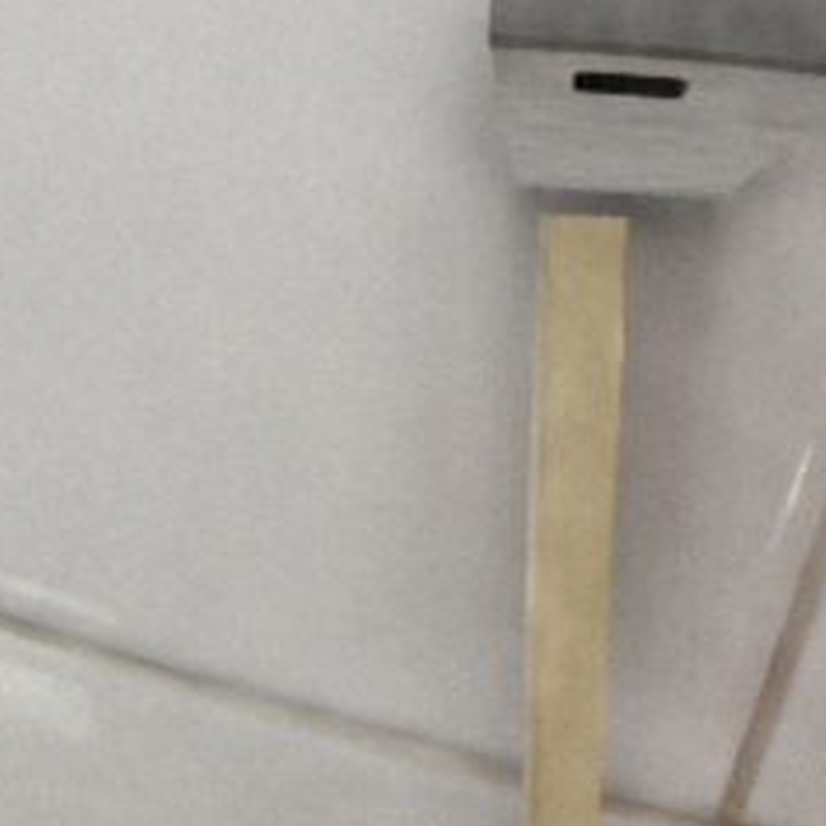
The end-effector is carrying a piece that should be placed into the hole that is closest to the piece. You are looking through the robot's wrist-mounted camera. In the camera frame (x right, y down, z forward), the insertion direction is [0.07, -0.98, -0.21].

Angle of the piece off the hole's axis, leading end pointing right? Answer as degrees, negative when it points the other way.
-1
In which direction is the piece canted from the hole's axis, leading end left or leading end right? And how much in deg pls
1° left
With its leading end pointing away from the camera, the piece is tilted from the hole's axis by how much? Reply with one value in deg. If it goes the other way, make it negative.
-7
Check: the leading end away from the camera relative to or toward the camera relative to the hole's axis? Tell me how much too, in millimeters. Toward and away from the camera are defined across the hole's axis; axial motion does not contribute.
2.5 mm away
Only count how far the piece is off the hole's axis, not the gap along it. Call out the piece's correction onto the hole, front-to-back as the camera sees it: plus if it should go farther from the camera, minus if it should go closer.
-2.5 mm
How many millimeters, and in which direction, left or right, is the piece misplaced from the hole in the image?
2.0 mm, left
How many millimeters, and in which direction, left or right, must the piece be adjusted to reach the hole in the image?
2.0 mm, right
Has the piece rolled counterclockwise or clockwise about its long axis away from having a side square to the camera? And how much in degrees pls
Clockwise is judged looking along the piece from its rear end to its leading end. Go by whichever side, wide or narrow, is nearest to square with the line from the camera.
12° clockwise
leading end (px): (583, 216)
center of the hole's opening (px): (630, 85)
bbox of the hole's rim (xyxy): [571, 70, 693, 99]
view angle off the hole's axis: 78°
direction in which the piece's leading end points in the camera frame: [0.06, -0.94, -0.33]
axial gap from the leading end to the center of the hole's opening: 6.9 mm
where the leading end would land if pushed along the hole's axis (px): (592, 92)
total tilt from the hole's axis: 7°
